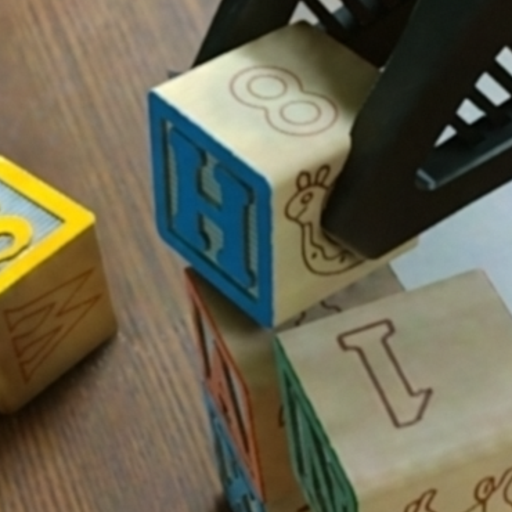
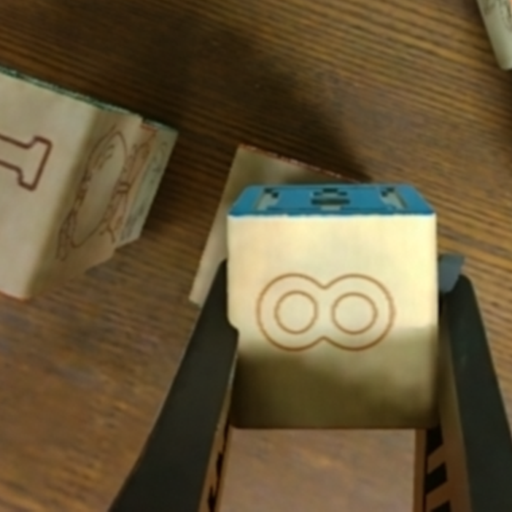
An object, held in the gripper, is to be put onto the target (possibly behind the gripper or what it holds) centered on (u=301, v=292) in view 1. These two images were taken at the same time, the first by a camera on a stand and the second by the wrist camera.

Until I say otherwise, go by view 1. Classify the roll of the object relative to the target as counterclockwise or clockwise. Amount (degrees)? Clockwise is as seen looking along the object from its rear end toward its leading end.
18.2° counterclockwise
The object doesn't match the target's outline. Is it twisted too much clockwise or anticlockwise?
anticlockwise
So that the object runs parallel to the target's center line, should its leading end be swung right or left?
right
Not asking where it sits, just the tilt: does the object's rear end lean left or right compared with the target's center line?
right
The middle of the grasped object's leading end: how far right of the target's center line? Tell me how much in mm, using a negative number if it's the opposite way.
-1.3
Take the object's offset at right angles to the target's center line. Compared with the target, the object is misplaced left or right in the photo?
Left
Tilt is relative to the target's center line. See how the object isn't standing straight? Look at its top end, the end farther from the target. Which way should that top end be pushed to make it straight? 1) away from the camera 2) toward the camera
2
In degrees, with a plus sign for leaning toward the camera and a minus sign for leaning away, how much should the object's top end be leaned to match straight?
+2.8°
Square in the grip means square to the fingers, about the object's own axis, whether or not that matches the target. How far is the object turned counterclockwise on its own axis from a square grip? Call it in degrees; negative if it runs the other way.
4.9
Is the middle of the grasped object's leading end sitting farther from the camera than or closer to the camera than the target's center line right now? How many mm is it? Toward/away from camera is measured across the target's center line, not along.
8.1 mm farther
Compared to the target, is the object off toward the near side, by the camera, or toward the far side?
Toward the far side, 8.1 mm.
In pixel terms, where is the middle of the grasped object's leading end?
[286, 243]
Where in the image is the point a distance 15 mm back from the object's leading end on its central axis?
[286, 169]
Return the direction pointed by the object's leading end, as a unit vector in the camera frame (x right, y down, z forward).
[0.00, 0.76, 0.65]
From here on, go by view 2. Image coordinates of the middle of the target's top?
[289, 247]
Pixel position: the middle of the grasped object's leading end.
[330, 269]
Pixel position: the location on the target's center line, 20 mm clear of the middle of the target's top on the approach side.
[284, 261]
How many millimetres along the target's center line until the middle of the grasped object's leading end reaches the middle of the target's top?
3.0 mm
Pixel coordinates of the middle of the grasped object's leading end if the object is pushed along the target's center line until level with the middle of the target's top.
[330, 267]
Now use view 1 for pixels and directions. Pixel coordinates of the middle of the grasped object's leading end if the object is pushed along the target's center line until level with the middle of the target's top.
[288, 257]
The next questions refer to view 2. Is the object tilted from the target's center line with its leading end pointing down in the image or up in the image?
up
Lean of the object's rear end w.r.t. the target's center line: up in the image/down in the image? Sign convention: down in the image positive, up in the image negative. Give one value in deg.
6.0
